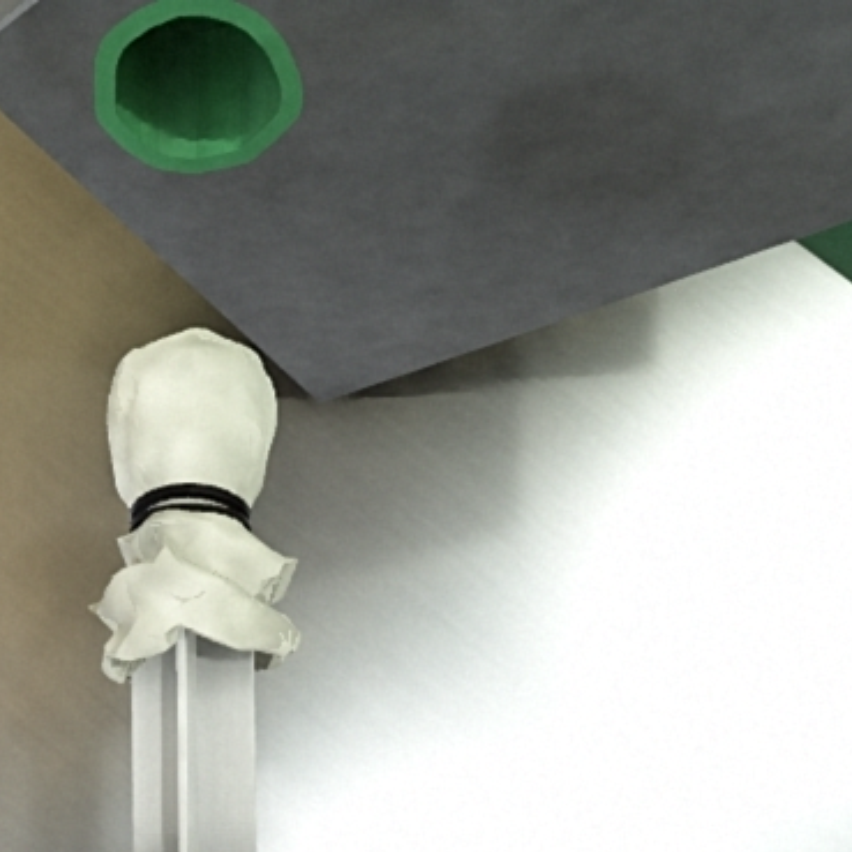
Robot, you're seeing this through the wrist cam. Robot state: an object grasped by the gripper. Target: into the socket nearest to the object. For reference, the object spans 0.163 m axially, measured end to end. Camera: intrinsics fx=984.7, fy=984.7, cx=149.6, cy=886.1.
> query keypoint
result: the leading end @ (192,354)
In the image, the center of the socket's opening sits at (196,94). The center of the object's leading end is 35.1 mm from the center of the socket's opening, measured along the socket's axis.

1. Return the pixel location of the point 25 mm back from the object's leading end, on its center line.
(194,567)
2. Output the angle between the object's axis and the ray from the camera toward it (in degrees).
58
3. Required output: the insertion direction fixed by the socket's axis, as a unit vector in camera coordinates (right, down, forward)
[0.04, -1.00, 0.05]
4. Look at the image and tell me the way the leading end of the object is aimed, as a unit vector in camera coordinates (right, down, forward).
[-0.01, -1.00, 0.07]
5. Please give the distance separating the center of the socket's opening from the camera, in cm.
15.3 cm
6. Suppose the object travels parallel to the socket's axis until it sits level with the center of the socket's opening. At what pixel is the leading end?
(204,61)
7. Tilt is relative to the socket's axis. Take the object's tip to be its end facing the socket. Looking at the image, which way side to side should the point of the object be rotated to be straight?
Right
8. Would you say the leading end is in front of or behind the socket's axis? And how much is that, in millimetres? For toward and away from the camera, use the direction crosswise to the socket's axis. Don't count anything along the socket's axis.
5 mm in front
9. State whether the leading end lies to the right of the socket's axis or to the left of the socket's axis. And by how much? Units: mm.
1 mm right
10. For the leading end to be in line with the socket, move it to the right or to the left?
left
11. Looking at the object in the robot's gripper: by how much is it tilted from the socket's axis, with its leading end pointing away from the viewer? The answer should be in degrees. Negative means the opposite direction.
1
